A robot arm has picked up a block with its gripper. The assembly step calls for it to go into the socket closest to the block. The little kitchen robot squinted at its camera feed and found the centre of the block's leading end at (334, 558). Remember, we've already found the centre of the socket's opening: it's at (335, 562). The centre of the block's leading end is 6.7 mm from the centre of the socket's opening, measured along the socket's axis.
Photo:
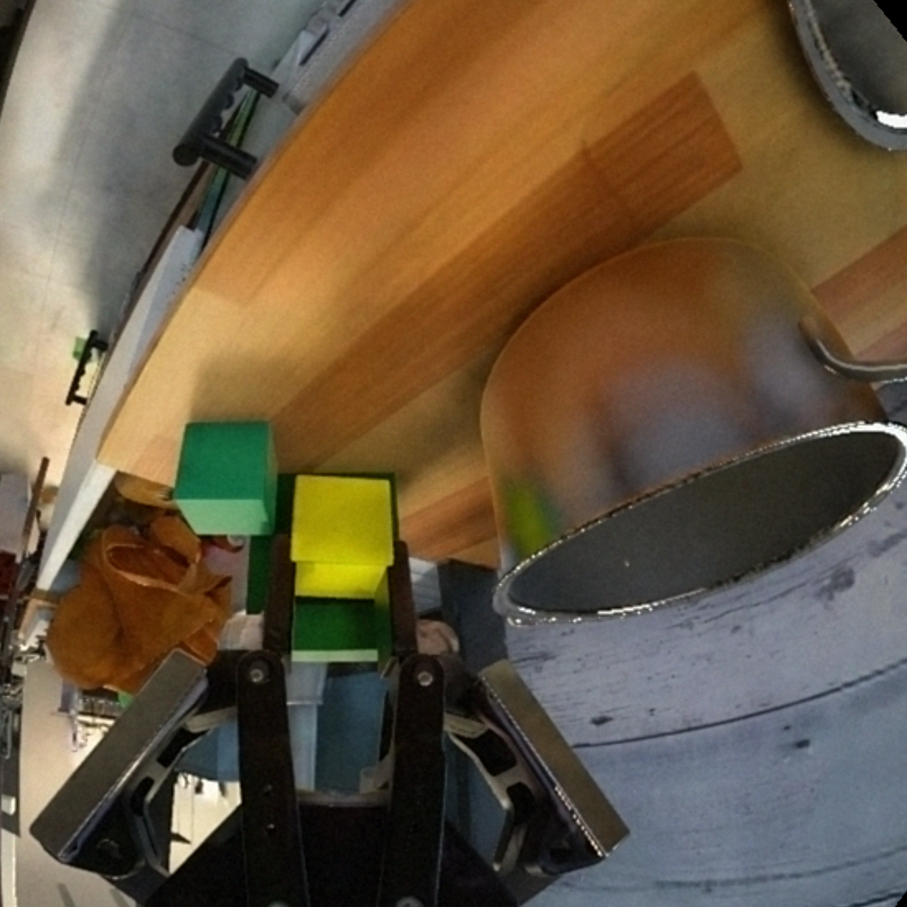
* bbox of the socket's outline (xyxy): [291, 523, 379, 604]
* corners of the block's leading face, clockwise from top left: (294, 518), (375, 523), (377, 599), (289, 595)
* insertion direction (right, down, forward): [0.01, 0.51, 0.86]
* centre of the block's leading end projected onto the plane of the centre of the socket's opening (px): (334, 564)
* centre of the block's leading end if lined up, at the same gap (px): (335, 556)
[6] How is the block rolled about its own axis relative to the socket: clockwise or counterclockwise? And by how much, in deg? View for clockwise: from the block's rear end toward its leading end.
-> 2° clockwise
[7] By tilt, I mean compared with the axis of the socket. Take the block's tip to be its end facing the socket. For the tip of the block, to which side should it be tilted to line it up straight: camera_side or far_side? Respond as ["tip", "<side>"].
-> ["tip", "far_side"]
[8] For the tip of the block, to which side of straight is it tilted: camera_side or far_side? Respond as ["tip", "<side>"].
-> ["tip", "camera_side"]
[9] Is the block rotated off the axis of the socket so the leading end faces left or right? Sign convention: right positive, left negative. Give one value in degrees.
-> -5
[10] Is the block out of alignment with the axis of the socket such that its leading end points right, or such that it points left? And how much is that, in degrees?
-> 5° left
